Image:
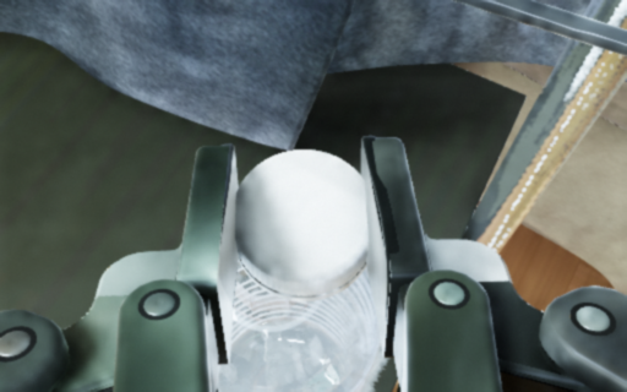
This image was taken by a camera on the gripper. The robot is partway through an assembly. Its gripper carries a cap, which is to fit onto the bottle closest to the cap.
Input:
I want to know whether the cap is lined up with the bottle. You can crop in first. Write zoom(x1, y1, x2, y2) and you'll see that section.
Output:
zoom(170, 110, 430, 370)
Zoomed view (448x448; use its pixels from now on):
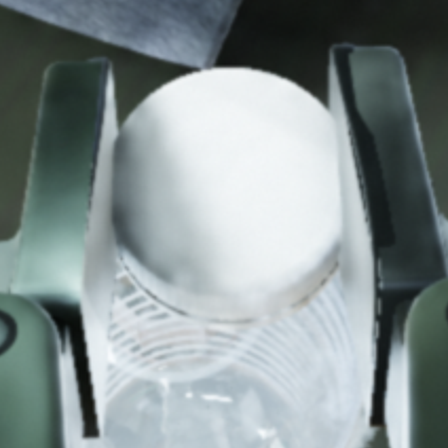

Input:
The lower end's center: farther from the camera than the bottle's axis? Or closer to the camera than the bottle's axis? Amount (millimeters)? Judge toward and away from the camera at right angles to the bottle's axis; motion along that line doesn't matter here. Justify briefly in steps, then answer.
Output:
Lower end at (231, 214), bottle at (169, 252)
Gap along the axis ≈ 21.9 mm
Pushed straight on, it lands at (231, 275)
Its miss has a component of 27.7 px closer to the camera
Scale that way ≈ 6.98 px/mm
Offset = 27.7 / 6.98 = 4.0 mm
Answer: 4.0 mm closer
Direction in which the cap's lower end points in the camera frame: [0.01, 0.42, 0.91]
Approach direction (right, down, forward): [-0.01, 0.42, 0.91]
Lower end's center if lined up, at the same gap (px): (161, 188)
